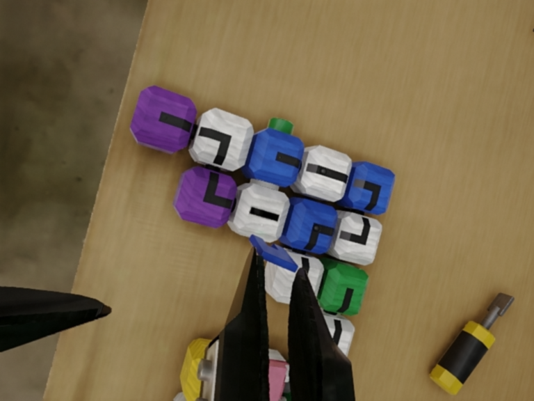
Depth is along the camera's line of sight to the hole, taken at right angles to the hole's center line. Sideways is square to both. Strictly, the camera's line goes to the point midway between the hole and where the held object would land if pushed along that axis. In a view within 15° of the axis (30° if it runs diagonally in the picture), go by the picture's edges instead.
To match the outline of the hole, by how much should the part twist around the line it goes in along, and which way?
Anticlockwise, 9°.
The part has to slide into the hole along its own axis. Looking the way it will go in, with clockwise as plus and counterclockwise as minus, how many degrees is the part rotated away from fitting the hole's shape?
+9°
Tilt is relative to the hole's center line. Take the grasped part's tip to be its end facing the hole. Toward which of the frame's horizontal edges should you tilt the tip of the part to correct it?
Toward the bottom edge
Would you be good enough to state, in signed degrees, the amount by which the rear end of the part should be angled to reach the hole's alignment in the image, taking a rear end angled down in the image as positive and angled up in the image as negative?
-11°
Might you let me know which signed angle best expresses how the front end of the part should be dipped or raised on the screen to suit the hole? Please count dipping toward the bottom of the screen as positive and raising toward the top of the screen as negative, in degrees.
+11°
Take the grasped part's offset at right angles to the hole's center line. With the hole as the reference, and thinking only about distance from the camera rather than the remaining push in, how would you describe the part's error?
Closer to the camera than the target
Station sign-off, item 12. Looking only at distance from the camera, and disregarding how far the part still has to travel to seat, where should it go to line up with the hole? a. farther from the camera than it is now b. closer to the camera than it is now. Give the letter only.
a
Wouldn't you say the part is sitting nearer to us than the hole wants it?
Yes
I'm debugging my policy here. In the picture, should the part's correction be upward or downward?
Upward
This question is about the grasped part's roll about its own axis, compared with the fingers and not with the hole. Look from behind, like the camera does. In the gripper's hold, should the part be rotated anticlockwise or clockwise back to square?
It should be rotated anticlockwise by 8 degrees.
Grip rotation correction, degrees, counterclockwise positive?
+8°
